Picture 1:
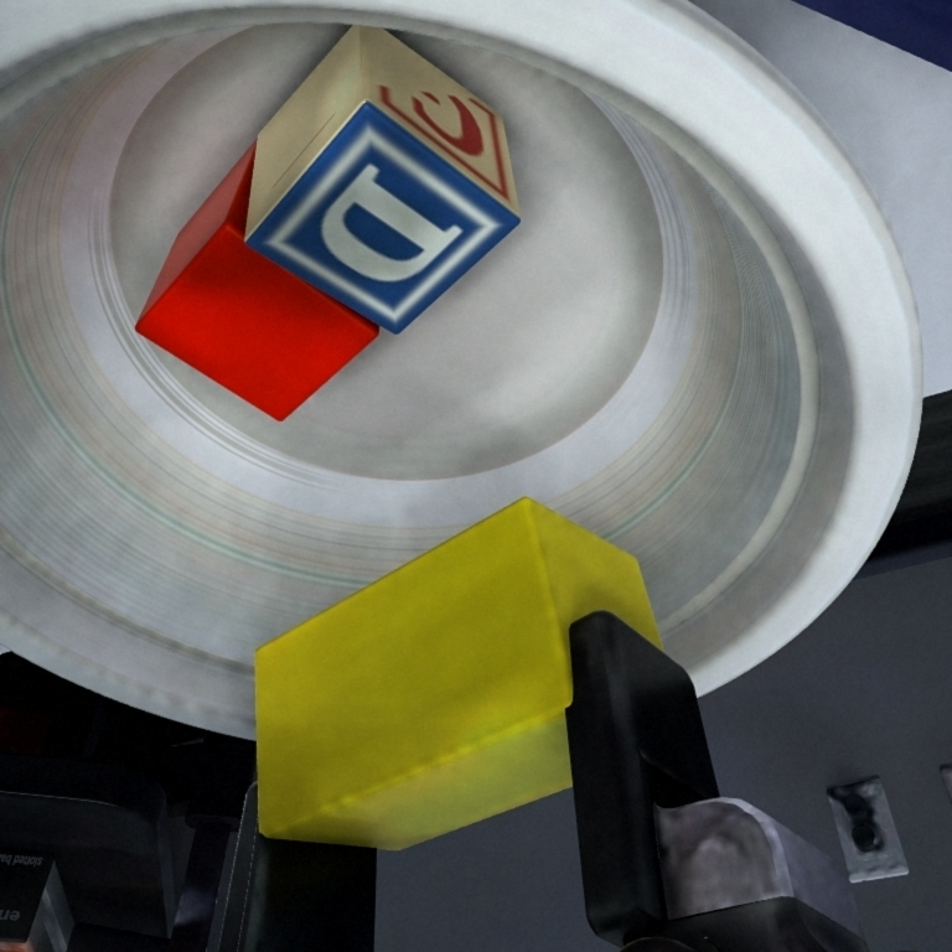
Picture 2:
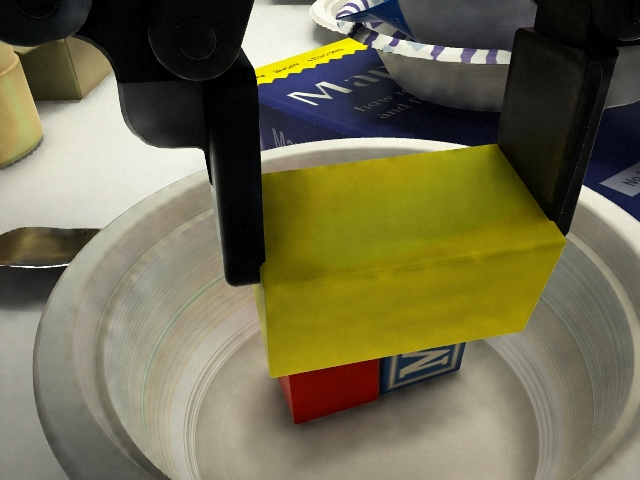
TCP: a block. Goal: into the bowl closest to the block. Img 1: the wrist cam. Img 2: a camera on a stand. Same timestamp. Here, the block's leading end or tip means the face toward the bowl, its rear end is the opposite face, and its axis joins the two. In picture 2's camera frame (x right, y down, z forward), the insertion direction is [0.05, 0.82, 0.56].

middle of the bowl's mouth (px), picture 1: (355, 509)
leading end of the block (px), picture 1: (441, 602)
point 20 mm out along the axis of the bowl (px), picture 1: (337, 622)
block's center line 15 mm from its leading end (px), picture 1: (455, 695)
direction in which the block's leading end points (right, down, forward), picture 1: [-0.16, -0.82, 0.55]
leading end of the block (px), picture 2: (381, 300)
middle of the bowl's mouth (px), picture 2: (358, 270)
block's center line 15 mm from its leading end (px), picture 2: (389, 255)
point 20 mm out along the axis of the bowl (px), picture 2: (356, 202)
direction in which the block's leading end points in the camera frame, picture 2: [-0.03, 0.67, 0.74]
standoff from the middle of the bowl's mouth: 6 mm
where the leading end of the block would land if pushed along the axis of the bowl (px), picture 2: (381, 320)
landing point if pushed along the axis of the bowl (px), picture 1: (443, 572)
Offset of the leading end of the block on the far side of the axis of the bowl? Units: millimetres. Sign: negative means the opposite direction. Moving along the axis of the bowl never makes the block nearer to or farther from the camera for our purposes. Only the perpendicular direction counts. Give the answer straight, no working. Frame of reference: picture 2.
-19
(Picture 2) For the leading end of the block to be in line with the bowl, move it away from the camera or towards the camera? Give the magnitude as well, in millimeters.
19 mm away
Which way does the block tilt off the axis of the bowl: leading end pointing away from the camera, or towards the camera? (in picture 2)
away
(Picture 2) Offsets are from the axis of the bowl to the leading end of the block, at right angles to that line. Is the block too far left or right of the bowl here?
right
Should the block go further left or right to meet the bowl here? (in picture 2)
left
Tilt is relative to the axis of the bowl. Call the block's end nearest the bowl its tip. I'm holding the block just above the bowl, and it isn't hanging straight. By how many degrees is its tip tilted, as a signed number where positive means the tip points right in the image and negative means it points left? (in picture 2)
-5°
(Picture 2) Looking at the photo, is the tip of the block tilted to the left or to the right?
To the left.
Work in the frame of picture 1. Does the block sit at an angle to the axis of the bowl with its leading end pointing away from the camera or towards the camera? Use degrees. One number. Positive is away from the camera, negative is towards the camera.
-8
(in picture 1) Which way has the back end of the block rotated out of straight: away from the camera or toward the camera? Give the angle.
Away from the camera, 8°
